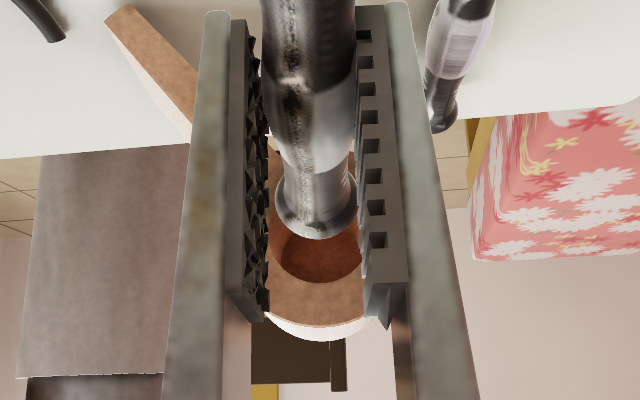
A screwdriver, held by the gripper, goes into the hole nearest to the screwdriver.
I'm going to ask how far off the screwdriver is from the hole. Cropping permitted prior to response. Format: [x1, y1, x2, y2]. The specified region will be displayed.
[100, 10, 490, 400]
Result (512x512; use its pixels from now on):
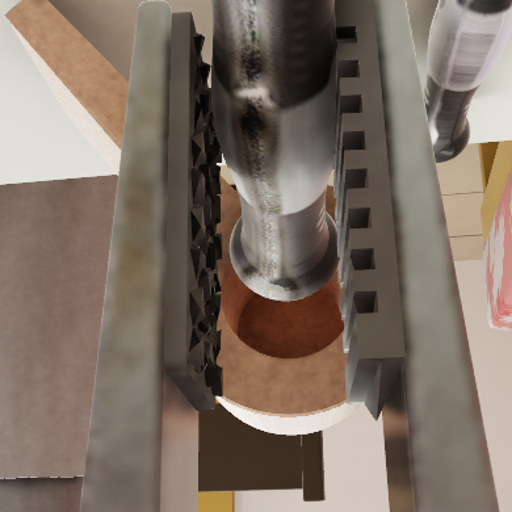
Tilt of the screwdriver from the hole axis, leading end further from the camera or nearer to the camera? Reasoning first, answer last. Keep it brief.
Leading end at (285, 252)
50 mm back along its center line: (277, 101)
If it were straight, that would be at (277, 127)
The difference has a component of 26.1 px further from the camera
At about 7.61 px/mm, that's 26.1 / 7.61 = 3.4 mm
Its rear end leans asin(3.4 / 50) = 4° that way, so its leading end points nearer to the camera
Final answer: Nearer
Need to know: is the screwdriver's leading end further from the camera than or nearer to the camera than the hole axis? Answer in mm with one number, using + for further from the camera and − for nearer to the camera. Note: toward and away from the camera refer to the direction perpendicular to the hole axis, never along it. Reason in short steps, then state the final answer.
Leading end at (285, 252), hole at (288, 291)
Gap along the axis ≈ 0.8 mm
Pushed straight in, it lands at (285, 253)
Its miss has a component of 38.0 px further from the camera
Scale that way ≈ 5.37 px/mm
Offset = 38.0 / 5.37 = 7.1 mm
Final answer: +7.1
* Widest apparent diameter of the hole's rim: 135 px
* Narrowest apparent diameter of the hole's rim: 130 px
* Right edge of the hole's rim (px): (355, 286)
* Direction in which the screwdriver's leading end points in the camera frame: [0.02, 0.36, 0.93]
